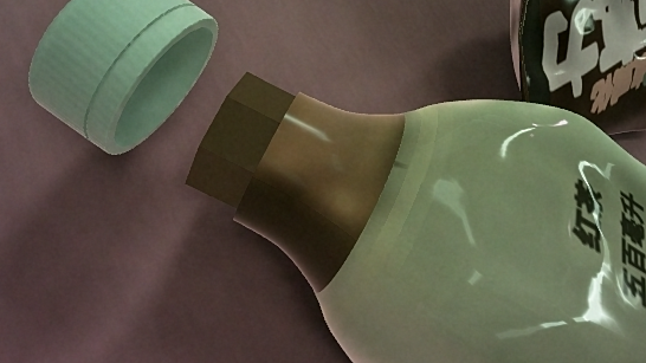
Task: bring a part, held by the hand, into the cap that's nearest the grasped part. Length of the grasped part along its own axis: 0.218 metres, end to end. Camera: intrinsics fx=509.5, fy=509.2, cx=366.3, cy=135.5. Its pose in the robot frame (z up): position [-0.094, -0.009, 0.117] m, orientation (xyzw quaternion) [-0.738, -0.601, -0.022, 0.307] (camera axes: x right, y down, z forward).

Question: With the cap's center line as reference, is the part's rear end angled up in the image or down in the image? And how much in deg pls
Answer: Up, 9°

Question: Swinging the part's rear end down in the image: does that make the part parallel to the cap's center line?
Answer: Yes

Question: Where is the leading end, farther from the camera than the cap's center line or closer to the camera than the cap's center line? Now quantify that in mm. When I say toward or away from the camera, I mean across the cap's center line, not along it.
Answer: Farther, 5 mm

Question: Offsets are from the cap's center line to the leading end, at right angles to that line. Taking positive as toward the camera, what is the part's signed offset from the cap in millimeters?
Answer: -5 mm

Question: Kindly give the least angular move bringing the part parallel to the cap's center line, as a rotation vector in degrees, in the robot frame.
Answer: [-2, 2, -8]

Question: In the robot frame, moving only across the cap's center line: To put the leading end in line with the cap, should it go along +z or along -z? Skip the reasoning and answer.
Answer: +z

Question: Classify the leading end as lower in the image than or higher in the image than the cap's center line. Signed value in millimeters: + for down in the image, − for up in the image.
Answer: +1

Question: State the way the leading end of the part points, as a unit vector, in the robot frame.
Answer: [-0.61, -0.79, -0.07]

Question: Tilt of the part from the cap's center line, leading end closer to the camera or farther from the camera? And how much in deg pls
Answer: Closer, 1°

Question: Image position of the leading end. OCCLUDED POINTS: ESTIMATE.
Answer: (218, 129)

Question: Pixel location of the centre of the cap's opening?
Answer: (166, 87)

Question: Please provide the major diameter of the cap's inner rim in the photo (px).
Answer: 148 px

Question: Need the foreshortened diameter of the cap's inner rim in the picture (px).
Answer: 43 px

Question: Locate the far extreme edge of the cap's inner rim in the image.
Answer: (182, 98)

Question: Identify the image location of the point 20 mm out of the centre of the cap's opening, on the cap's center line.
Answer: (255, 149)

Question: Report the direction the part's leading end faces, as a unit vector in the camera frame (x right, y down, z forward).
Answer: [-0.88, -0.45, -0.11]

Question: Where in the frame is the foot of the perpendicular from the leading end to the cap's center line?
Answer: (218, 123)

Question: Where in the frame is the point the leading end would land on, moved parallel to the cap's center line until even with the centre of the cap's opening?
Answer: (169, 95)
